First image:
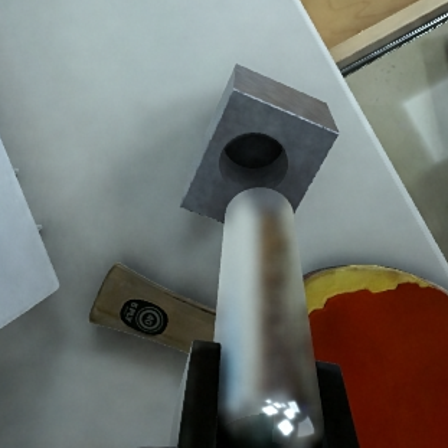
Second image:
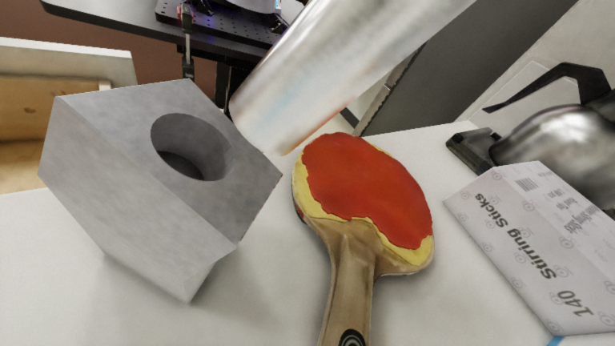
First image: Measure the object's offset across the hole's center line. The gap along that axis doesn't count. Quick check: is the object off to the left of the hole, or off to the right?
It's off to the right.

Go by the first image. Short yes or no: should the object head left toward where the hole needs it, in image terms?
Yes

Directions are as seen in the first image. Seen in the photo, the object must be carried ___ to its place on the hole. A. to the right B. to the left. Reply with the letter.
B

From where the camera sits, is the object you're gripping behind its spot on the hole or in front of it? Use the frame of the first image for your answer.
Behind

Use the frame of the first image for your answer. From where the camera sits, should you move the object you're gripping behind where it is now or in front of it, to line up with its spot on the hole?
In front
